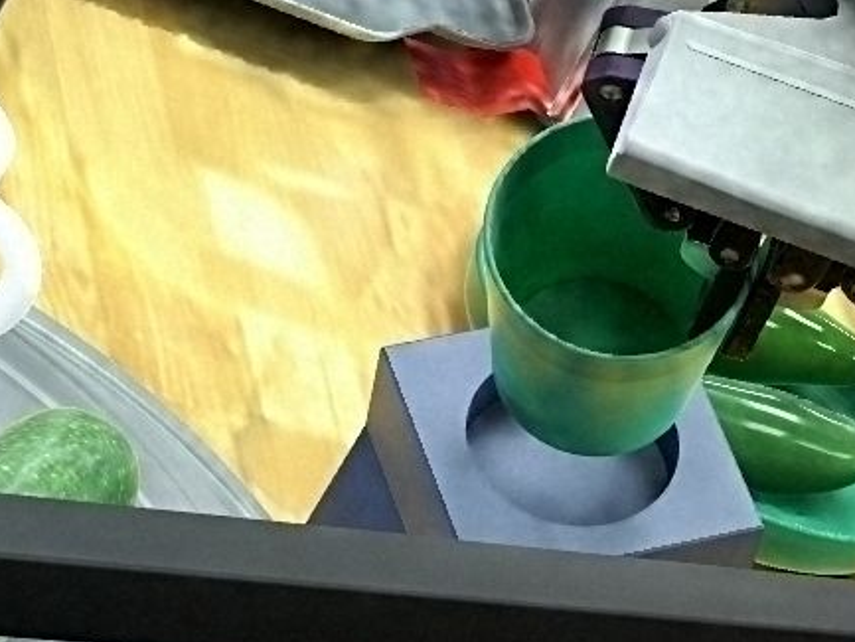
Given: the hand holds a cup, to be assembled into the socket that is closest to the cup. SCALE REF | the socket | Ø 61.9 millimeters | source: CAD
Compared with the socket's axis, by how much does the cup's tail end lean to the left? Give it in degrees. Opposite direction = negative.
1

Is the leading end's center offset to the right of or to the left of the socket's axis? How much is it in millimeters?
0 mm

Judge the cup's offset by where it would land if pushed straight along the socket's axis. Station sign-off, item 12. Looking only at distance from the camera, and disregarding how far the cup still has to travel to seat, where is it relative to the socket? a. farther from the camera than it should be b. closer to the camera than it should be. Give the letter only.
a

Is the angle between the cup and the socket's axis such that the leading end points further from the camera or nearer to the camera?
further

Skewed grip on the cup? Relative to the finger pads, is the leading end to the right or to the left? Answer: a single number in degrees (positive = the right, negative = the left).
8
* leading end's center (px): (592, 366)
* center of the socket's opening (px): (572, 436)
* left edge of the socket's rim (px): (468, 409)
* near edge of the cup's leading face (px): (569, 455)
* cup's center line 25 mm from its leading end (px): (601, 328)
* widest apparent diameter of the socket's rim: 216 px
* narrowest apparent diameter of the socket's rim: 173 px
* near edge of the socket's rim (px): (550, 522)
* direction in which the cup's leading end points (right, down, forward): [-0.08, 0.43, 0.90]
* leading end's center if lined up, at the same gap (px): (587, 379)
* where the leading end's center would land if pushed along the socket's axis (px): (577, 423)
